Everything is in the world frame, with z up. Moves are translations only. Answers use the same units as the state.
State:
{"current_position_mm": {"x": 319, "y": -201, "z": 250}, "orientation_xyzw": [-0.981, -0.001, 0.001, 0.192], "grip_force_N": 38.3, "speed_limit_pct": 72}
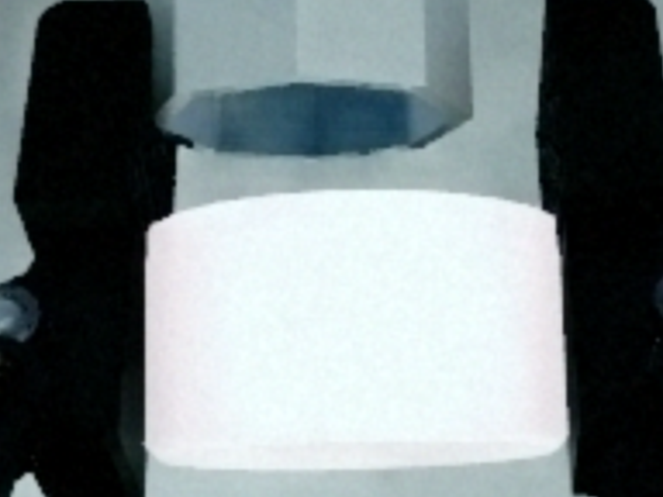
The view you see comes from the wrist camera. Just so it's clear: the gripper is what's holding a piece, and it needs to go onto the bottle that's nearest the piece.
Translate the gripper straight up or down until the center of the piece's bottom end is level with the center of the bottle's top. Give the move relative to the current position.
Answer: {"x": 0, "y": 0, "z": -9}
